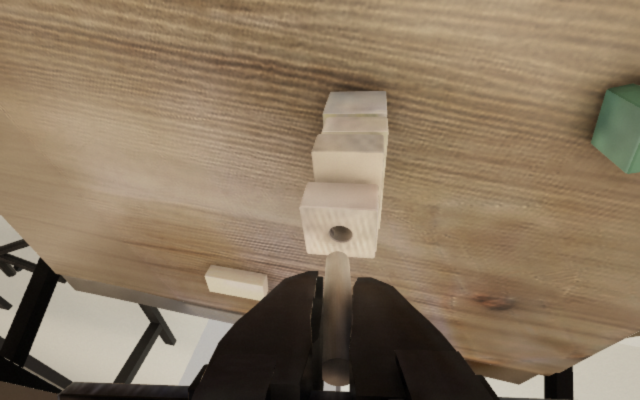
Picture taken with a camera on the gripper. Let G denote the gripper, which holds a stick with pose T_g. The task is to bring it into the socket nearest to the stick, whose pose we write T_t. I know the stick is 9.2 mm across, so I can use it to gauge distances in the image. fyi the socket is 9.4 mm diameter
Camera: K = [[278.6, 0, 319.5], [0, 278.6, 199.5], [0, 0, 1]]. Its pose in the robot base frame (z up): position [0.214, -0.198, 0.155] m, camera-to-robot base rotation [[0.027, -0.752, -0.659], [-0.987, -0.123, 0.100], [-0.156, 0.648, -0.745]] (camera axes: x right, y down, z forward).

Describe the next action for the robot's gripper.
Tilt the stick's rear end 4° to the left and 21° further from the camera, pivoting on its leading end. Shift the stick 4.5 mm nearer to the camera. Then guide it straight in.
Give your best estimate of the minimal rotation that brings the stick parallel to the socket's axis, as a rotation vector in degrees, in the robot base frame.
[-5, -21, 0]
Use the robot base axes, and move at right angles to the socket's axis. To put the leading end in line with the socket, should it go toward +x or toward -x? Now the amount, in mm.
4.5 mm +x
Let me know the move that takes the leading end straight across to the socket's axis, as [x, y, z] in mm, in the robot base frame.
[4.5, 0.2, 0.0]
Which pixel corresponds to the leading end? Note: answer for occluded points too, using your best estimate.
(337, 260)
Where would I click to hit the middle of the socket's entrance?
(340, 234)
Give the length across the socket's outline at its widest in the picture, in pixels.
24
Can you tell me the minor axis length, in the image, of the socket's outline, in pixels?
16
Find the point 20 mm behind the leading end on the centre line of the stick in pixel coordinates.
(337, 294)
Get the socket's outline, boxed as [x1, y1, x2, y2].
[328, 226, 352, 242]
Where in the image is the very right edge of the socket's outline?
(352, 236)
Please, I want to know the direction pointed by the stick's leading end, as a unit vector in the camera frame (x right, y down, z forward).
[0.06, -0.35, 0.94]
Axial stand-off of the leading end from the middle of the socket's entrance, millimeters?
9.8 mm
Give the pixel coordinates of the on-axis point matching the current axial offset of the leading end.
(337, 253)
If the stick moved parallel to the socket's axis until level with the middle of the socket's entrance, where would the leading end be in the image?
(340, 242)
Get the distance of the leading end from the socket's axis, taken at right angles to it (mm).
4.5
